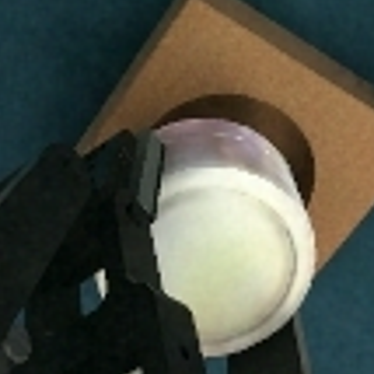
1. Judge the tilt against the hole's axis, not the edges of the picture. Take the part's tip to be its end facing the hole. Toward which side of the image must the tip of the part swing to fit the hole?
Right
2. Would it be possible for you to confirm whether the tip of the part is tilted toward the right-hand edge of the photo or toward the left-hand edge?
It is tilted toward the left-hand edge.
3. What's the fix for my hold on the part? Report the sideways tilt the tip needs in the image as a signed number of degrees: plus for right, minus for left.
3°
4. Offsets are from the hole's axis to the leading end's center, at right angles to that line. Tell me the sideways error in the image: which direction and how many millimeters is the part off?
Left, 7.7 mm
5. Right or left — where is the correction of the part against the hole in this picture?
Right
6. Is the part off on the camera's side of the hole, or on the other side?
the other side
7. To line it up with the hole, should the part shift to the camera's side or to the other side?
the camera's side
